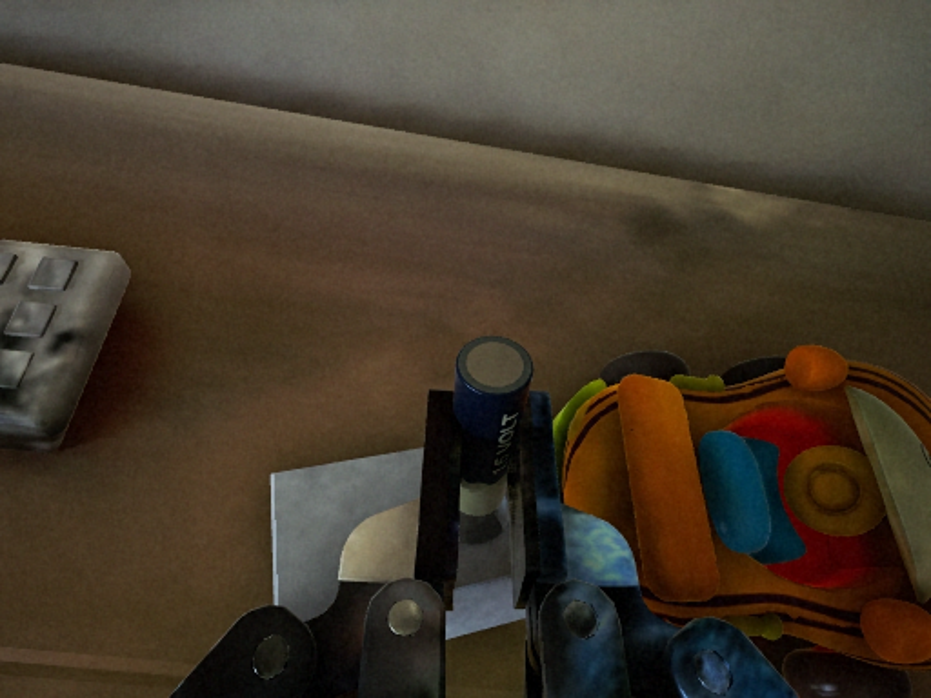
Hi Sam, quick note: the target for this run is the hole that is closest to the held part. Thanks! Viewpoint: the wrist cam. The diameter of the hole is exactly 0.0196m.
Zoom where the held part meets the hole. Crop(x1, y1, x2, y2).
crop(350, 260, 640, 550)
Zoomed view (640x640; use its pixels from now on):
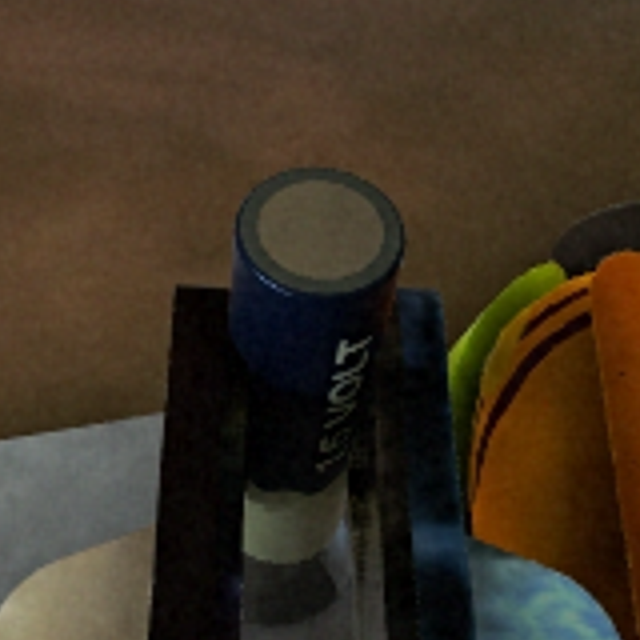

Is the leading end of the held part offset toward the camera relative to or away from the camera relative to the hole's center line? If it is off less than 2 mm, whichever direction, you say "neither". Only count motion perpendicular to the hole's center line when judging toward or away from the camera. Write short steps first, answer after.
Leading end at (279, 509), hole at (266, 547)
Gap along the axis ≈ 2.8 mm
Pushed straight in, it lands at (277, 524)
Its miss has a component of 24.4 px away from the camera
Scale that way ≈ 7.4 px/mm
Offset = 24.4 / 7.4 = 3.3 mm
Final answer: Away

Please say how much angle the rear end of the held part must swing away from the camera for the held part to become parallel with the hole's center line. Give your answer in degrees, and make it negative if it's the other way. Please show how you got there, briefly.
If it were straight, the held part would be seen about 37° from end-on
It's seen about 26° from end-on
Its rear end leans 37 - 26 = 11° toward the camera, so its leading end points away from the camera
Final answer: +11

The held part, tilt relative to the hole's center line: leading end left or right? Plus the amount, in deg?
0 degrees

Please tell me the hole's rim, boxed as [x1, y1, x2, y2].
[179, 477, 352, 626]

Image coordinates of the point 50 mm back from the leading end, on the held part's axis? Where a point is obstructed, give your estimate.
(320, 231)

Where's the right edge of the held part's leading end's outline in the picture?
(340, 519)

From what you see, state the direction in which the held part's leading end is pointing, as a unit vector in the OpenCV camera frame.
[-0.05, 0.65, 0.76]

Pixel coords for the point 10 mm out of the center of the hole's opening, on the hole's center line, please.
(274, 491)

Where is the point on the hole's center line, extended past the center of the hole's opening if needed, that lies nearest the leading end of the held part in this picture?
(268, 532)
